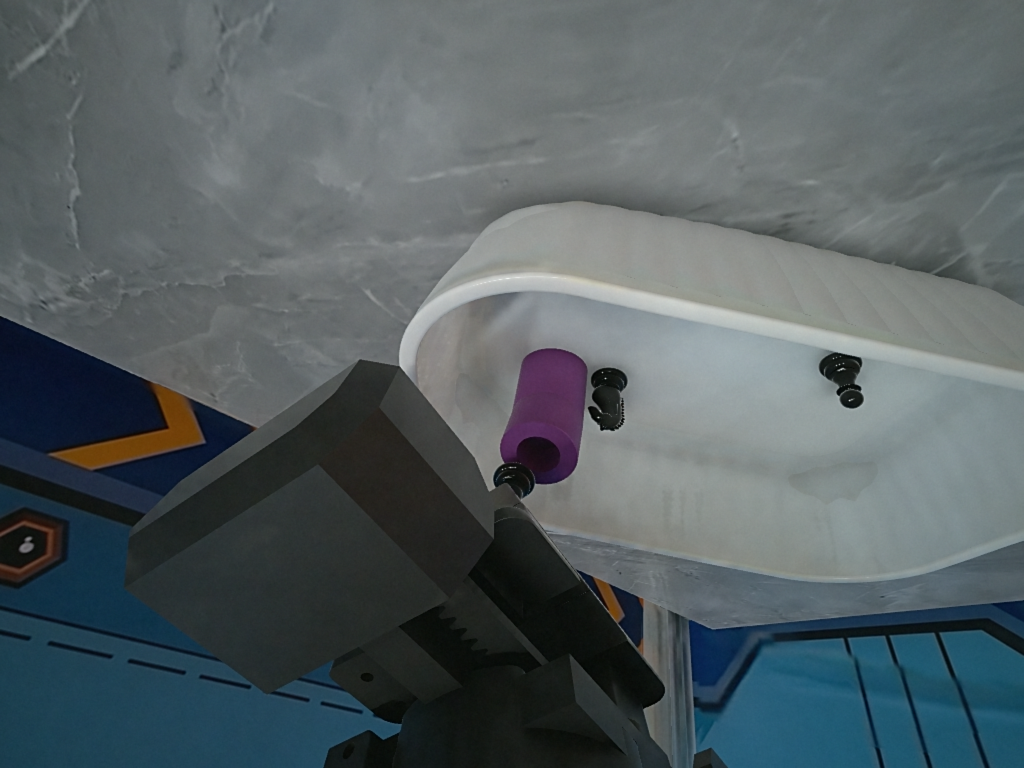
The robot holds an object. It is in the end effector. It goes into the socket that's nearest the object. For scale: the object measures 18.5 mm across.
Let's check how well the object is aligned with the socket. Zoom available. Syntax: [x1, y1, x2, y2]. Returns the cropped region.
[420, 400, 580, 560]
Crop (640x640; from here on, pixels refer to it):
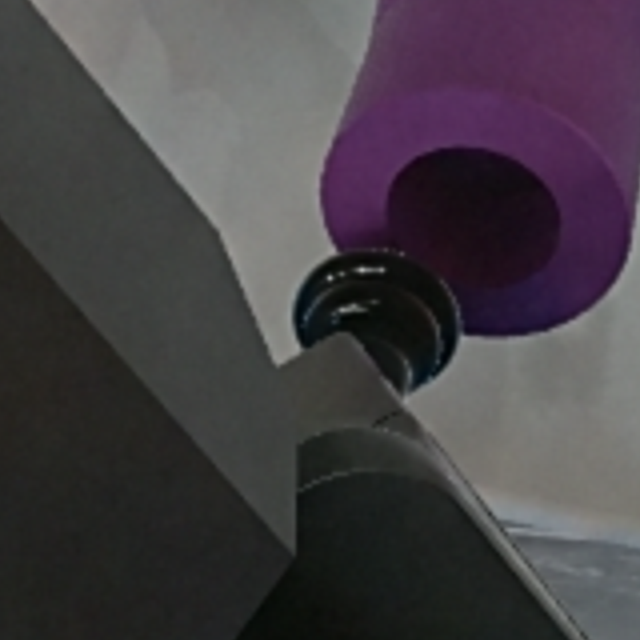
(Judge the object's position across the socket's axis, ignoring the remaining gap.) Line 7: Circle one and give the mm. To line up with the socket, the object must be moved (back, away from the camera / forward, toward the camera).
Forward, toward the camera, 12.1 mm
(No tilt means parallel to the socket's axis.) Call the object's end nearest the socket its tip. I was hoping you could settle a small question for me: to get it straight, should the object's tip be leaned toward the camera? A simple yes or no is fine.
Yes
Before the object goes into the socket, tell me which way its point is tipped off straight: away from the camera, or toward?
Away
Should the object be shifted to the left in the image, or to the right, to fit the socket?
It should be shifted to the right.
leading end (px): [378, 311]
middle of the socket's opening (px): [472, 218]
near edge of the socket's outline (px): [493, 150]
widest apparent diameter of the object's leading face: 168 px
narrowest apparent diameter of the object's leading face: 131 px
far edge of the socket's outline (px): [453, 283]
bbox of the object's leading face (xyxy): [296, 243, 462, 377]
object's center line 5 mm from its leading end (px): [371, 341]
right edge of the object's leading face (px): [460, 334]
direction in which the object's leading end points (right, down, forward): [0.16, -0.46, 0.87]
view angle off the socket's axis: 40 degrees
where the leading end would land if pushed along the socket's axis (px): [388, 281]
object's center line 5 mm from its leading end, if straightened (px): [369, 342]
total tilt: 4 degrees
